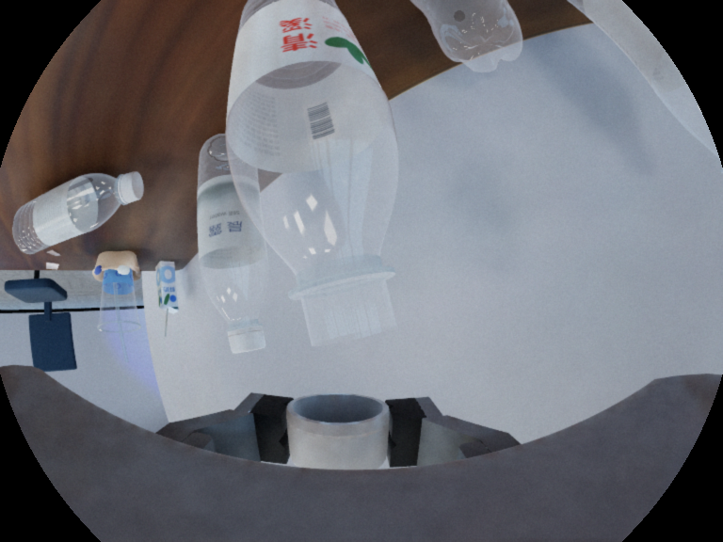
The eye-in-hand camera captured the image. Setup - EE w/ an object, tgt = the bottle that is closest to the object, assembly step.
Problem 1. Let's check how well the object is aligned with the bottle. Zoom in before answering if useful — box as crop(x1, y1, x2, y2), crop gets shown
crop(140, 232, 450, 542)
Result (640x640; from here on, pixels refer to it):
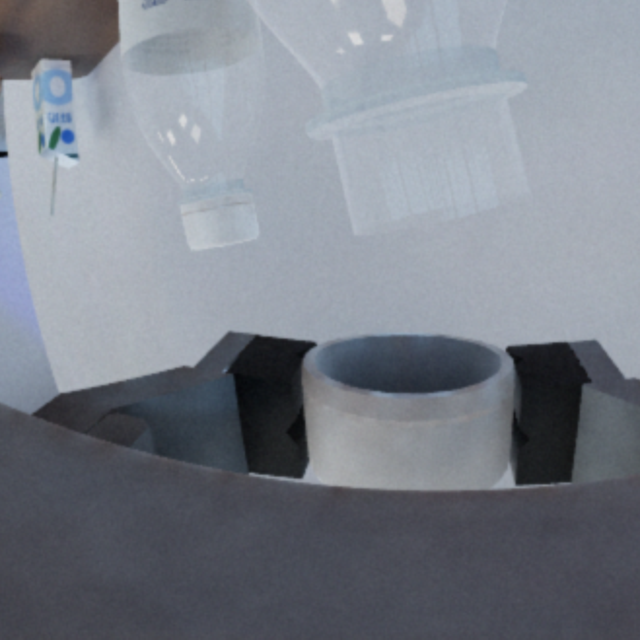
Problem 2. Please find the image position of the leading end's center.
[408, 359]
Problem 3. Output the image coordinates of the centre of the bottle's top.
[419, 116]
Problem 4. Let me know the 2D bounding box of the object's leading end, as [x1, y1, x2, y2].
[301, 332, 514, 399]
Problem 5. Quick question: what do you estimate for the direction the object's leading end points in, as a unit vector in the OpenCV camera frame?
[0.01, -0.98, 0.20]
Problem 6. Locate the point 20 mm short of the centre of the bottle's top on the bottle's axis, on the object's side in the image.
[451, 250]
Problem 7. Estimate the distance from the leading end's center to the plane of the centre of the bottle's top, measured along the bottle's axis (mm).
34.8
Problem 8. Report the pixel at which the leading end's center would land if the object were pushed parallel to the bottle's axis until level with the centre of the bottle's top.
[351, 132]
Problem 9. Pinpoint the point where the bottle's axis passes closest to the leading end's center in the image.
[475, 343]
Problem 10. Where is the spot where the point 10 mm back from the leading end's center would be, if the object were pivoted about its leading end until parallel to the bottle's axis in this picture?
[425, 417]
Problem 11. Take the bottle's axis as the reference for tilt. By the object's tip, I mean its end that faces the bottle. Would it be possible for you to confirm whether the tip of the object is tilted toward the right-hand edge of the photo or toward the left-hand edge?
It is tilted toward the right-hand edge.
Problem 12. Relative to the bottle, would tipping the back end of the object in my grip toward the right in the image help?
Yes
